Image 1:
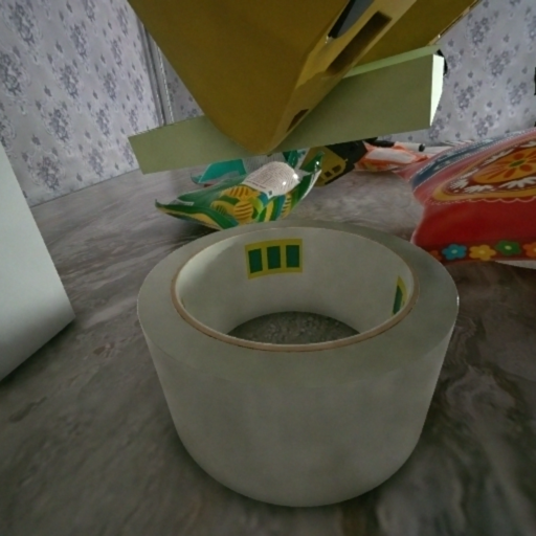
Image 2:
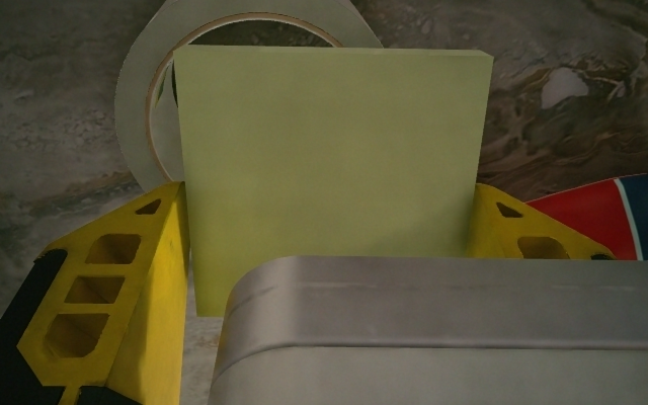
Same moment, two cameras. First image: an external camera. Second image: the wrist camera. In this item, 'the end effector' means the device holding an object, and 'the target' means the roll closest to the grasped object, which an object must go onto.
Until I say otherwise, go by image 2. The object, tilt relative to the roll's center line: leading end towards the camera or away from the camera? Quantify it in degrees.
8 degrees away
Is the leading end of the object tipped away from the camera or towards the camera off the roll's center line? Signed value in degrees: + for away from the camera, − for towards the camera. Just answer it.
8
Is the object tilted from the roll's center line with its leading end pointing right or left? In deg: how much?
4 degrees right
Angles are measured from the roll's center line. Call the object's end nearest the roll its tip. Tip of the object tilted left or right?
Right
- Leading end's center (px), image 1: x=305, y=129
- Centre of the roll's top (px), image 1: x=290, y=266
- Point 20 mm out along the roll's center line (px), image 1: x=288, y=209
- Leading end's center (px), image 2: x=329, y=183
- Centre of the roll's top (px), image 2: x=263, y=131
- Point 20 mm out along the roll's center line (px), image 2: x=263, y=157
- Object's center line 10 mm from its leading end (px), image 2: x=330, y=197
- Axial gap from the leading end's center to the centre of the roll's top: 41 mm
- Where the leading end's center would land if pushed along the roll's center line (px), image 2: x=316, y=125
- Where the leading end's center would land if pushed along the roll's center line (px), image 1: x=305, y=245
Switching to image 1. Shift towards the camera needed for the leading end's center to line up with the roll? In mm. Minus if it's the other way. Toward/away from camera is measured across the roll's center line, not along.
18
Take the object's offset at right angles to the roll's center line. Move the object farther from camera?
No
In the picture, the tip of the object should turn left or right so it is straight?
left
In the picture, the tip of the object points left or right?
right
